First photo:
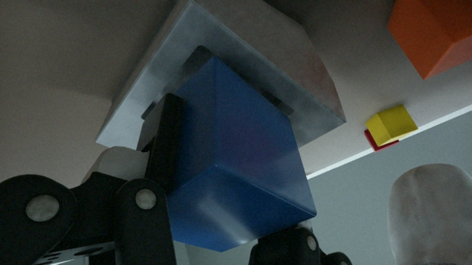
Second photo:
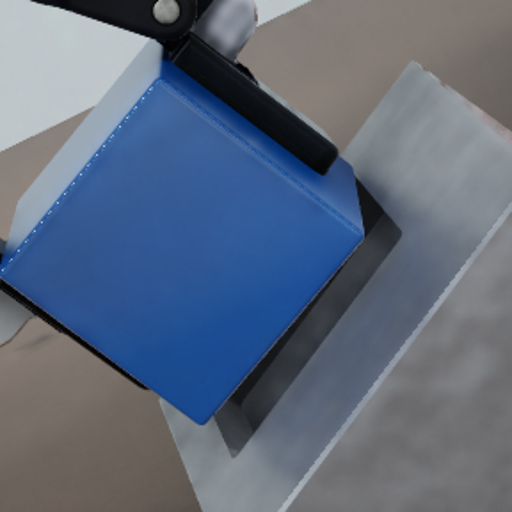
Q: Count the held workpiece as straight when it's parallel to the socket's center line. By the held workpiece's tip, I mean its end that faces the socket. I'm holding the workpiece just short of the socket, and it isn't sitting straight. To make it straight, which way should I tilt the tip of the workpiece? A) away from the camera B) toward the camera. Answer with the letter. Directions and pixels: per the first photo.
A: B
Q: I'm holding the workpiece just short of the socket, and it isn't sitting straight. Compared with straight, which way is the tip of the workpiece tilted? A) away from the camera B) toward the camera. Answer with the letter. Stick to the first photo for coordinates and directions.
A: A
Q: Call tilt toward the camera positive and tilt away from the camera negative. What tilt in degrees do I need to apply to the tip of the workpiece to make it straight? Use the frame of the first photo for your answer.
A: +3°
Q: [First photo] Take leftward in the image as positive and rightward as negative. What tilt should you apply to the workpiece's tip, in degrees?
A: -5°
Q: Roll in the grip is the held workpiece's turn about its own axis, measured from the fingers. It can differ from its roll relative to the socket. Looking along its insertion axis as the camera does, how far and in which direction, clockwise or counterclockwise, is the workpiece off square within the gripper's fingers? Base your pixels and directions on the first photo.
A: It's 7° clockwise off square in the fingers.
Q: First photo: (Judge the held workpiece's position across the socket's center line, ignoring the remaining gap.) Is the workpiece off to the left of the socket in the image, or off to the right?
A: It's off to the right.
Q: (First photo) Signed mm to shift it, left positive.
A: 1.1 mm
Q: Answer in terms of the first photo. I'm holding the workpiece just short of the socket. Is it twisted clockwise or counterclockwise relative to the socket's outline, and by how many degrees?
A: Clockwise, 7 degrees.
